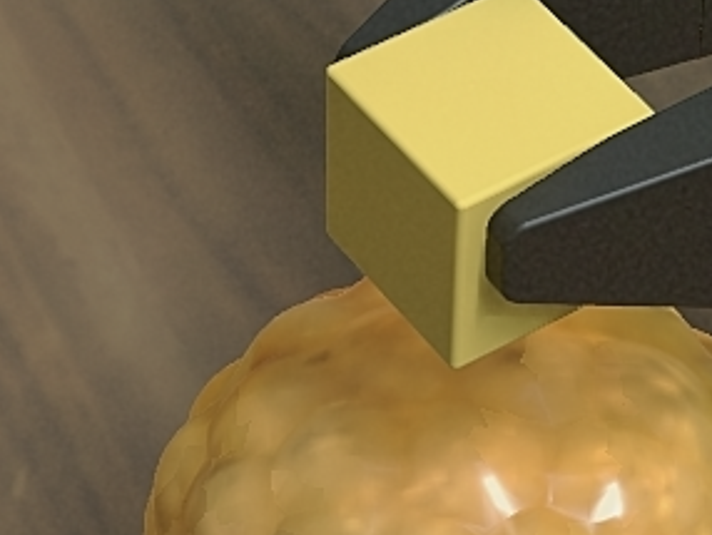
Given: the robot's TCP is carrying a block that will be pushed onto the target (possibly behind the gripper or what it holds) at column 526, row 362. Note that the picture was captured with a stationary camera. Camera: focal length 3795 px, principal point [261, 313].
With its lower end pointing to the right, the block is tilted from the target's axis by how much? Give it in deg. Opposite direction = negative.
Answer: -1

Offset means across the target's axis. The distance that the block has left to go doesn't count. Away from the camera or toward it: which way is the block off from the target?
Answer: toward

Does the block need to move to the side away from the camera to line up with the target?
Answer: Yes

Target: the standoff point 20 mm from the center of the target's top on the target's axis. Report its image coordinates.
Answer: [530, 240]

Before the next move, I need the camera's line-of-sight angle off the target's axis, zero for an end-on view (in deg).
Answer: 41

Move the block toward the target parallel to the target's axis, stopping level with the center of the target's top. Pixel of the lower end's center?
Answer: [479, 392]

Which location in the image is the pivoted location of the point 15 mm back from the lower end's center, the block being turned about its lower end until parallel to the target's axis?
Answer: [485, 158]

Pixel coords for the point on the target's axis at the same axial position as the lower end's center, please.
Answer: [531, 226]
